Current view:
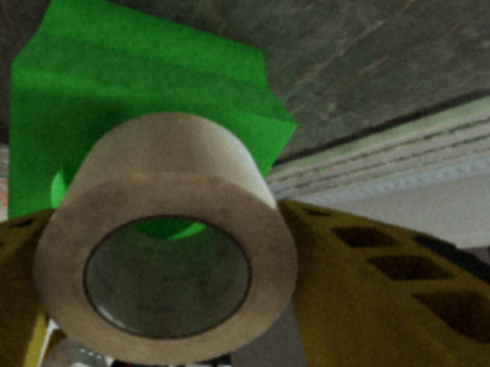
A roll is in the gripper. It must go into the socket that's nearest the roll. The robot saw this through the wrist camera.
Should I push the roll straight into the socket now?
Not yet. Tilt the roll's back end 6 degrees right and 13 degrees farther from the camera, pivoting on its leading end. Move the roll 13.0 mm left and 13.4 mm farther from the camera. Then push it straight in.
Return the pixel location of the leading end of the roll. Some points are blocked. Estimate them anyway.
(169, 195)
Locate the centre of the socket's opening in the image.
(136, 198)
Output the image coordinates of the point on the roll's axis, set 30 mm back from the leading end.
(168, 262)
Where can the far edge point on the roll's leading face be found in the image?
(171, 263)
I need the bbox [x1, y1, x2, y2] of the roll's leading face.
[78, 111, 258, 263]
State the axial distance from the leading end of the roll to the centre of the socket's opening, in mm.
11.9 mm
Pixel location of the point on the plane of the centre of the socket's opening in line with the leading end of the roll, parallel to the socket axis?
(166, 172)
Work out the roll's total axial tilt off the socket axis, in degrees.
15 degrees
